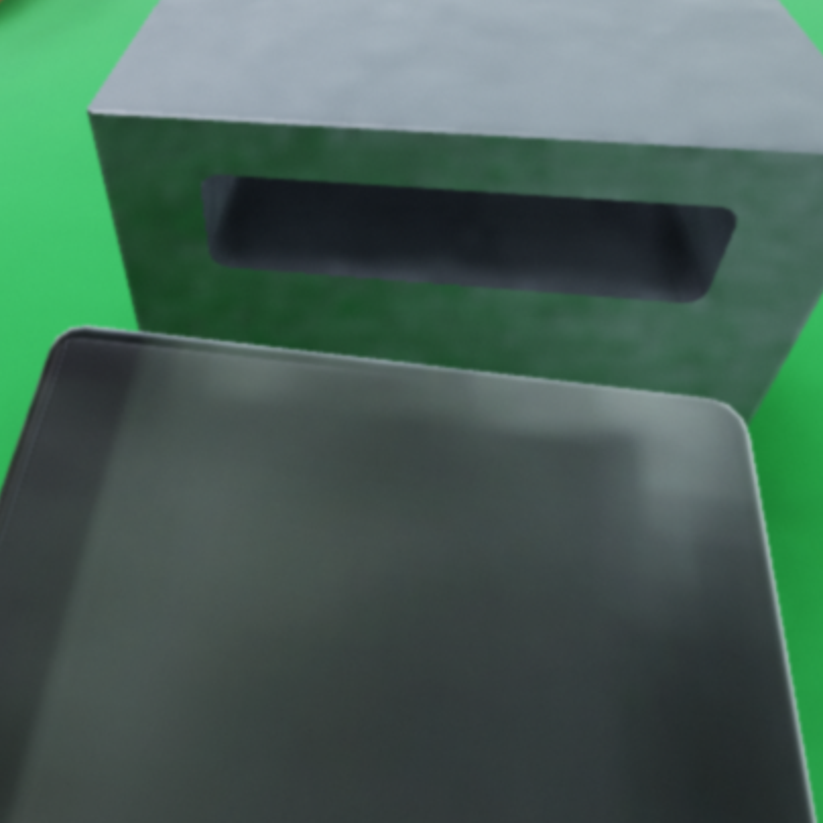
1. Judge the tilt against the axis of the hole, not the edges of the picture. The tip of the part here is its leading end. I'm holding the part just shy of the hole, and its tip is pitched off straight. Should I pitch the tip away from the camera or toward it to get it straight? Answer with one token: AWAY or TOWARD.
AWAY
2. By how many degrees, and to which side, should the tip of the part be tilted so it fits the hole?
2° to the left
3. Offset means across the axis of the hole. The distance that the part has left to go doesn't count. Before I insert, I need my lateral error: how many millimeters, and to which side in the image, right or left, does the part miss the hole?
9.3 mm, left
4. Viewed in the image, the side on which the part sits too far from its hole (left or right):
Left
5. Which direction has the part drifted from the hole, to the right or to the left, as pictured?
It has drifted to the left.
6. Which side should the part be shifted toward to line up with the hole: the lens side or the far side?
the far side
